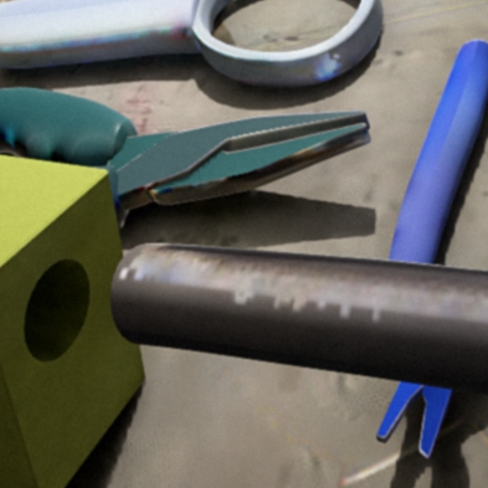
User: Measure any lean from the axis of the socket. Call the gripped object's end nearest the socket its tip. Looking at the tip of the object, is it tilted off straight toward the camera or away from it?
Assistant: Away
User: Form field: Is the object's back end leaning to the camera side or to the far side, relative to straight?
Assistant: The back end leans 7° to the camera side.
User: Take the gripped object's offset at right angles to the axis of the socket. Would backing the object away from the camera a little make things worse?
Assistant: No
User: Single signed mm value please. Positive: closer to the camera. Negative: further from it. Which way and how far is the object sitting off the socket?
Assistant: 2.6
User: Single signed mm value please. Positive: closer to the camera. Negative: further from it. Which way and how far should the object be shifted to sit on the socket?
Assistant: -2.6
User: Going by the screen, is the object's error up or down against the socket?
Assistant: The error is up on the screen.
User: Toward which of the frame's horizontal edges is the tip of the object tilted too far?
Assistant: Toward the bottom edge
